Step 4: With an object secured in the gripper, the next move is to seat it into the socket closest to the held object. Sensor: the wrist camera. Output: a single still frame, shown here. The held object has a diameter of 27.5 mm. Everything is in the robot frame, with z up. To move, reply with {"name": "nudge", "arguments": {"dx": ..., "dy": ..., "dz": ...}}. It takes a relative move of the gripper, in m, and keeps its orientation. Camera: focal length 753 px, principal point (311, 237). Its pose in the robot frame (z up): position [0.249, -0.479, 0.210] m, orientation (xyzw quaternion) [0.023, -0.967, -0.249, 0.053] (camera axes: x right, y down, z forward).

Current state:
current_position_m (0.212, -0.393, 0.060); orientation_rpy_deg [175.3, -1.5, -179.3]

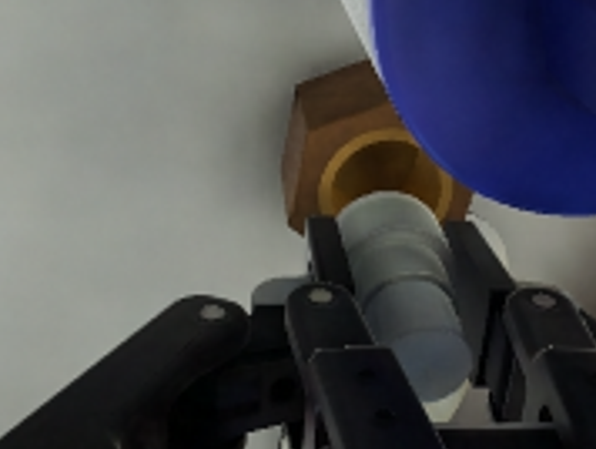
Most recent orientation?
[175.3, -1.5, -179.3]
